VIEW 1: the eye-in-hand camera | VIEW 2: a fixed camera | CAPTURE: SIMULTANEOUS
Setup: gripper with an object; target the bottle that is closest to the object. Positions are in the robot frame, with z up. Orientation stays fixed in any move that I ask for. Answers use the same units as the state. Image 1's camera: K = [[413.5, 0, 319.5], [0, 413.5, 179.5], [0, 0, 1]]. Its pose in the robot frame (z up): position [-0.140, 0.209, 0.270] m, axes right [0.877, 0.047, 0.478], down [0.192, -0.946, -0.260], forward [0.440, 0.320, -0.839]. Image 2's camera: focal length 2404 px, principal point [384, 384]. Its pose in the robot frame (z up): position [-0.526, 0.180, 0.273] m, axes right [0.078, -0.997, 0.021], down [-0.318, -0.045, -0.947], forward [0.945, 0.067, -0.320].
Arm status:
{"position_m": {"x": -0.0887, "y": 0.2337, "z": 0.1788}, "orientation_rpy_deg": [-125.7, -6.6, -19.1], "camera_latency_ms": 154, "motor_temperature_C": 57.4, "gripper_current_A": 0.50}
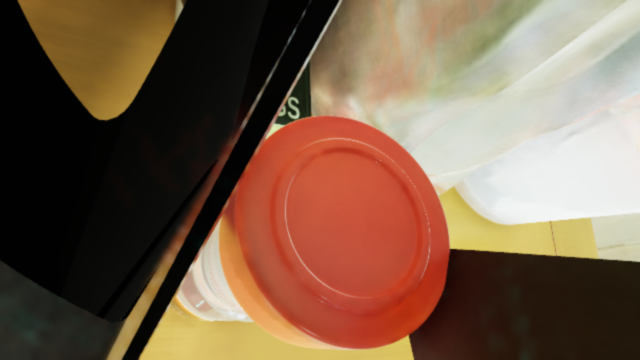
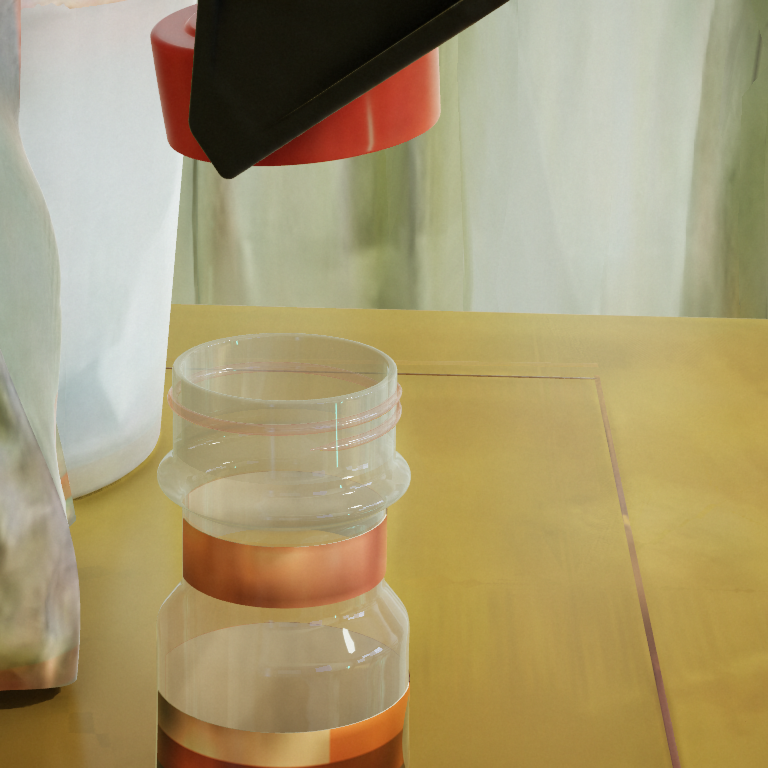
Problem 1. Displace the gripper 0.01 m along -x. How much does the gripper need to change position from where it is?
{"x": -0.0100, "y": 0.0000, "z": 0.0000}
